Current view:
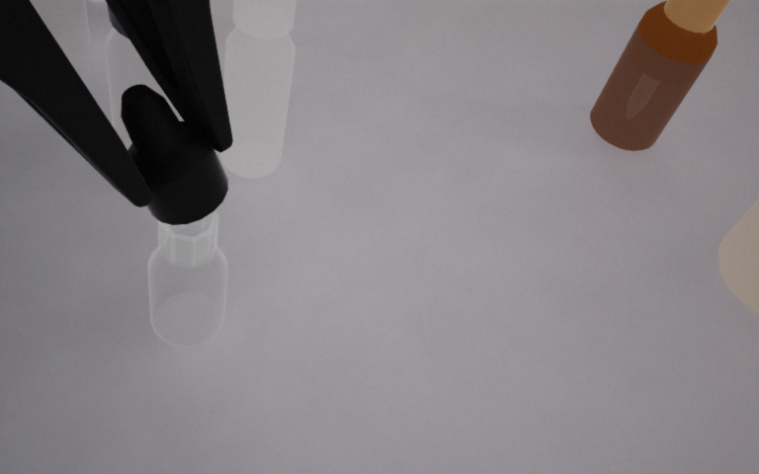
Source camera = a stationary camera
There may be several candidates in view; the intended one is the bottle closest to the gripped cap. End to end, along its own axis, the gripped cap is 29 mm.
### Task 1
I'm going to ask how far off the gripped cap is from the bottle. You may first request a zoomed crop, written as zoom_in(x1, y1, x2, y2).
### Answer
zoom_in(60, 70, 290, 300)
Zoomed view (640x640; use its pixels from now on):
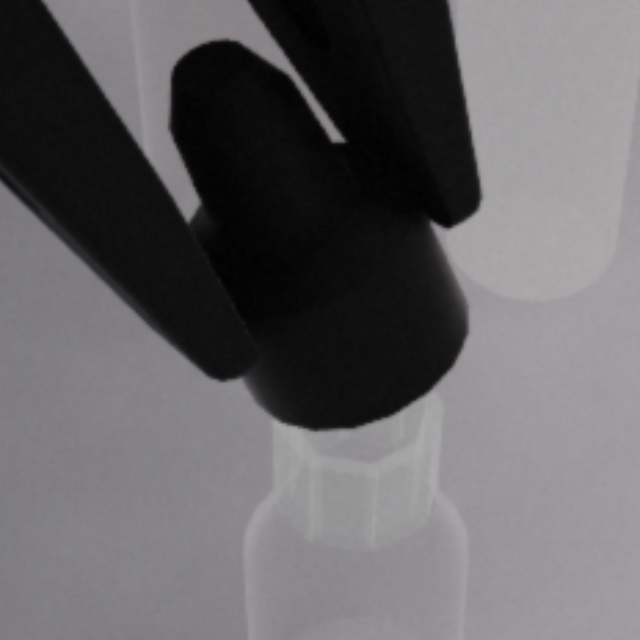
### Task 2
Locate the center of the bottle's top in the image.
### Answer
(359, 411)
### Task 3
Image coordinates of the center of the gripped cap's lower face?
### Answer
(358, 342)
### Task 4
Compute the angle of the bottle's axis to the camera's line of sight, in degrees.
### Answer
40 degrees
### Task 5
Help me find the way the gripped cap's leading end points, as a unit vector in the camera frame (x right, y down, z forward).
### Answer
[0.15, 0.62, 0.77]
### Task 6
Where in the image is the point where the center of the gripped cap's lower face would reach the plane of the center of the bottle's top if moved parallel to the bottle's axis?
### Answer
(357, 432)
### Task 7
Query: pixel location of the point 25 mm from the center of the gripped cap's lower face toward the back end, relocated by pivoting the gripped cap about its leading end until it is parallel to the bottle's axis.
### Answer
(359, 108)
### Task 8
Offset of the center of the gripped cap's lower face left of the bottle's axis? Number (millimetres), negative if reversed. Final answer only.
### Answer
0
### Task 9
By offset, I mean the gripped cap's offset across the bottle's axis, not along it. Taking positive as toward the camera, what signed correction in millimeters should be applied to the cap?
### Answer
-2 mm
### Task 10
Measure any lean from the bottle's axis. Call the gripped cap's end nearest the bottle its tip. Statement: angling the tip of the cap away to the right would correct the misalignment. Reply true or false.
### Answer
false
